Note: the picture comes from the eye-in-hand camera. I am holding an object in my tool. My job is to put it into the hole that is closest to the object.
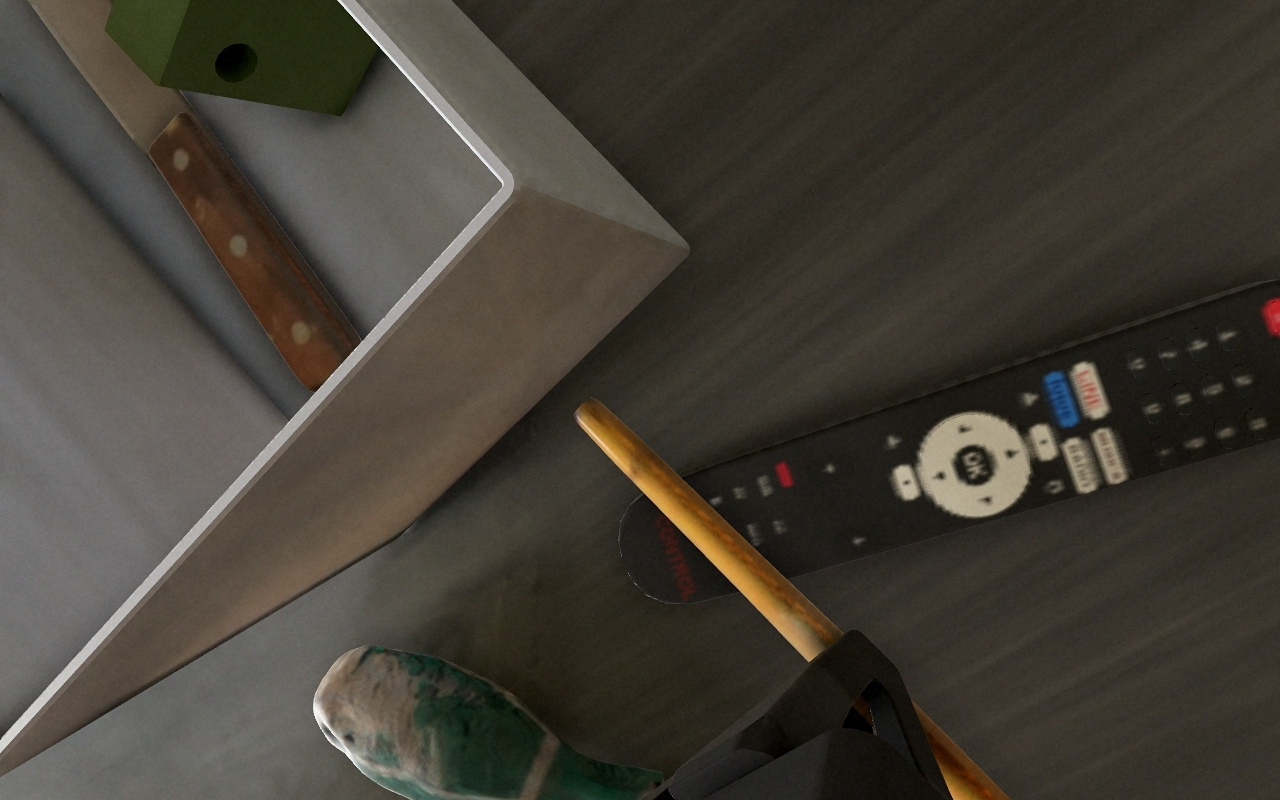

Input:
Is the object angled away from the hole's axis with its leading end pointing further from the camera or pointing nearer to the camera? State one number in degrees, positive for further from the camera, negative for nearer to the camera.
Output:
-1

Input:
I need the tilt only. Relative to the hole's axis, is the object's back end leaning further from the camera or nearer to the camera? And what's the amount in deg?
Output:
1 degree further

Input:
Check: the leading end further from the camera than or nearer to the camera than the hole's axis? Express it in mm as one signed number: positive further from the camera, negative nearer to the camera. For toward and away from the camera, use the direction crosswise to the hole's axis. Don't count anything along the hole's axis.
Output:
6.0

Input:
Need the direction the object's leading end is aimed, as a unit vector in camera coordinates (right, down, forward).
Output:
[-0.71, -0.70, 0.07]

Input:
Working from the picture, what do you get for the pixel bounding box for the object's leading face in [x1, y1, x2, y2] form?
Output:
[571, 395, 592, 416]

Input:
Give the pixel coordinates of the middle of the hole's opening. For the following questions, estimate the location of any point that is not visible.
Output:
[236, 63]

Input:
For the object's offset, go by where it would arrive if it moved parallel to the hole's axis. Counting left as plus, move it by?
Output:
3.3 mm

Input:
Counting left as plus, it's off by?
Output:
-3.3 mm

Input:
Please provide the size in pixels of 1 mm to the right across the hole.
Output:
4.0

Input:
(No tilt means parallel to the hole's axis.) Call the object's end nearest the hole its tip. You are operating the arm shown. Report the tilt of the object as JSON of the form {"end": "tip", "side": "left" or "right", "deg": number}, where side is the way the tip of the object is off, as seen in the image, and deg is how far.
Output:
{"end": "tip", "side": "left", "deg": 2}

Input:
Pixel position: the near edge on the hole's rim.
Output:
[223, 49]

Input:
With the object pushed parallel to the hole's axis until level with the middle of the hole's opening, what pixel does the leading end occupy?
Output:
[260, 69]

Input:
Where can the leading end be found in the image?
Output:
[582, 406]
